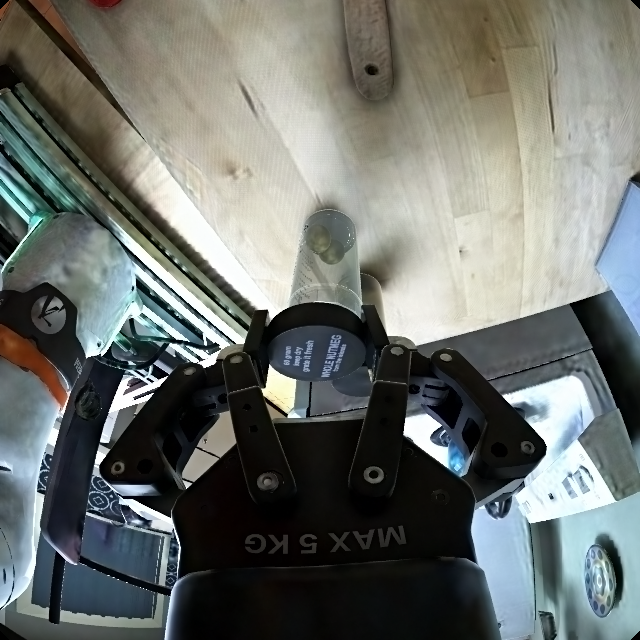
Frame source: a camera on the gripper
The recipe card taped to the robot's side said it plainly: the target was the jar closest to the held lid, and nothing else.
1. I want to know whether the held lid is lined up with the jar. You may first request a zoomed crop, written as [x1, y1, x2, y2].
[230, 210, 410, 390]
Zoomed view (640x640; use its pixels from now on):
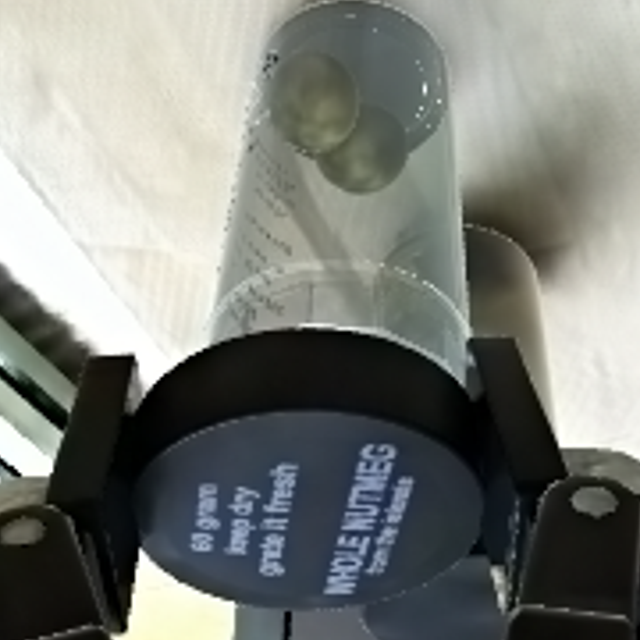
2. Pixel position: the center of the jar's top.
(336, 419)
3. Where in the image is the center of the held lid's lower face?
(306, 447)
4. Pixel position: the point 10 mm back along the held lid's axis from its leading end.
(307, 504)
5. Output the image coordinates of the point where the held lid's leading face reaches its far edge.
(303, 541)
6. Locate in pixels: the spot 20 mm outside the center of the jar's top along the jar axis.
(333, 520)
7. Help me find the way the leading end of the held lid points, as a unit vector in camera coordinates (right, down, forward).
[-0.03, -0.76, 0.65]
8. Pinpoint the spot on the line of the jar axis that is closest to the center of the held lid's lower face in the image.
(333, 501)
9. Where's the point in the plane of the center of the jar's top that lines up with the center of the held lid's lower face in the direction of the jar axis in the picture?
(311, 363)
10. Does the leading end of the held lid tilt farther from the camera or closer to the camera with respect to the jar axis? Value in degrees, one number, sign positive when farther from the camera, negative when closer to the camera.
-1
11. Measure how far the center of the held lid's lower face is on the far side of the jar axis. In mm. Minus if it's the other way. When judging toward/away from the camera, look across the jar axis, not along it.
-13.2
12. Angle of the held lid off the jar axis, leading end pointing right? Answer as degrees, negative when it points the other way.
-4
